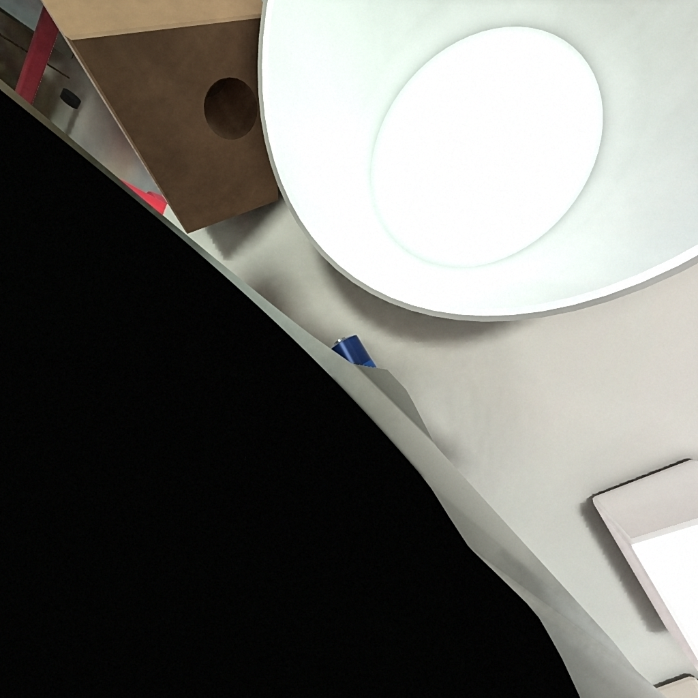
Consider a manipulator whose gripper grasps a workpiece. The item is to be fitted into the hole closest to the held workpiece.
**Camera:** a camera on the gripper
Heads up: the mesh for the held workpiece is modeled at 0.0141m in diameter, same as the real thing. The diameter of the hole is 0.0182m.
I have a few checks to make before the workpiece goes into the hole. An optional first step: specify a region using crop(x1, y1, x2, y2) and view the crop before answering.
crop(70, 70, 460, 460)
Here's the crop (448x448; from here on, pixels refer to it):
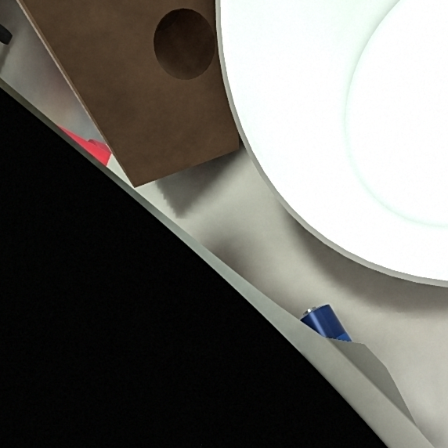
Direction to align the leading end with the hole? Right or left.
right
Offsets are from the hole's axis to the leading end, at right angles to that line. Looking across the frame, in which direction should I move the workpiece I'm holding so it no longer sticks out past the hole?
To the right.
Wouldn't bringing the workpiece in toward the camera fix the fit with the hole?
Yes
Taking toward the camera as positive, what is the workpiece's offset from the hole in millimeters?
-18 mm
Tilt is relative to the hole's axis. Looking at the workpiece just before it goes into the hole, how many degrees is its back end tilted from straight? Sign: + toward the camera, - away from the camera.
+5.4°
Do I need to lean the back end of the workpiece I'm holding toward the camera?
No.
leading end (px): (309, 310)
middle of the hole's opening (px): (186, 47)
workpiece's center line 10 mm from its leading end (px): (324, 334)
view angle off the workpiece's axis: 80.5°
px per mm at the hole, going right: 3.5
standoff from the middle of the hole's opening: 82 mm
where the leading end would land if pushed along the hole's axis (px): (183, 117)
